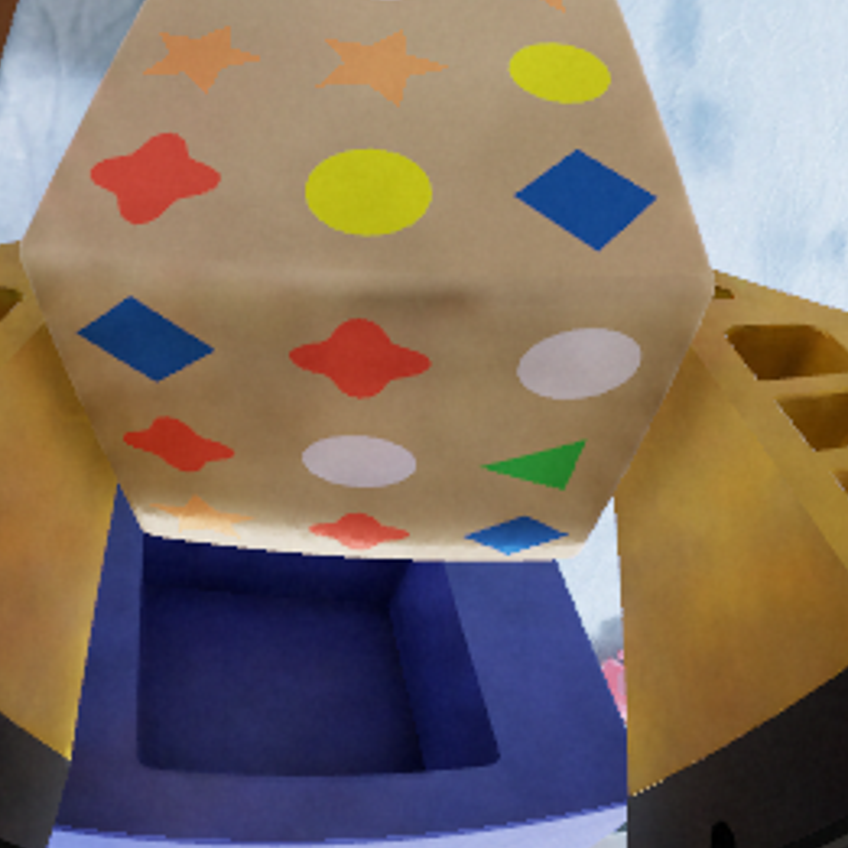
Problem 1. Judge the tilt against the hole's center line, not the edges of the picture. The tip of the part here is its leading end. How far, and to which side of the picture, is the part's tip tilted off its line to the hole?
10° to the right
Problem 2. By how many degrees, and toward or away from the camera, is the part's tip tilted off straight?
20 degrees, away from the camera.
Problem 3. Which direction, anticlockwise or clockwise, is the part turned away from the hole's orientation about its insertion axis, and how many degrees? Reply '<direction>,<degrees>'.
clockwise,10
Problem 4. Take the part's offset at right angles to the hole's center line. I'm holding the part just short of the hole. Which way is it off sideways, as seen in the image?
Left.
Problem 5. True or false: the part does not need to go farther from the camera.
True
